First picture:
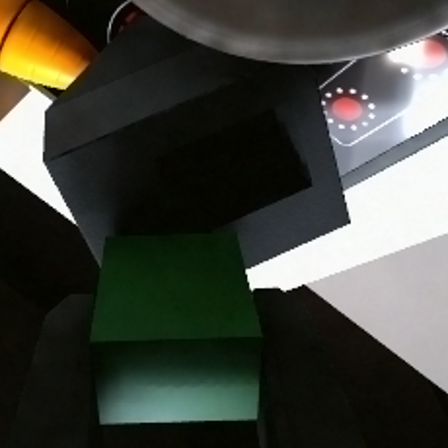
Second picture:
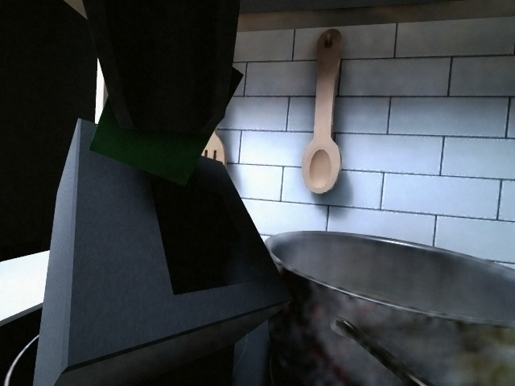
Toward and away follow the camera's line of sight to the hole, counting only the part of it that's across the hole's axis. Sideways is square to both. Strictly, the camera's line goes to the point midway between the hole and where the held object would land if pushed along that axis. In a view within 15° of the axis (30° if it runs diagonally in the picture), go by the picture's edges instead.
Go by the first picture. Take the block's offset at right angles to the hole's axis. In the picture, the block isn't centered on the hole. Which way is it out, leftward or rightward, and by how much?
Leftward, 30.7 mm

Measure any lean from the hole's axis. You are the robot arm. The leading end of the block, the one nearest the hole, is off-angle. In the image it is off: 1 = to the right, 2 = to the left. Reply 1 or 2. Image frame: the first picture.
1

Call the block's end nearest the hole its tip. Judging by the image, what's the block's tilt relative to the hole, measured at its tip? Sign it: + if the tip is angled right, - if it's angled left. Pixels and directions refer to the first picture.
11°

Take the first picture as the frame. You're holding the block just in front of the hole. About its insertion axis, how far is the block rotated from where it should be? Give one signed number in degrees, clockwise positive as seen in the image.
+18°

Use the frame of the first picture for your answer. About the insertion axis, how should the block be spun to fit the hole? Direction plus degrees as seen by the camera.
CCW 18°

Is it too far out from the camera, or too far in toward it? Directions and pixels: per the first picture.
Too far out from the camera, 14.8 mm.

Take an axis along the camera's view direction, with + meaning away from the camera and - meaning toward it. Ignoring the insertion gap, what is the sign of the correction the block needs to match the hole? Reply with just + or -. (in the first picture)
-
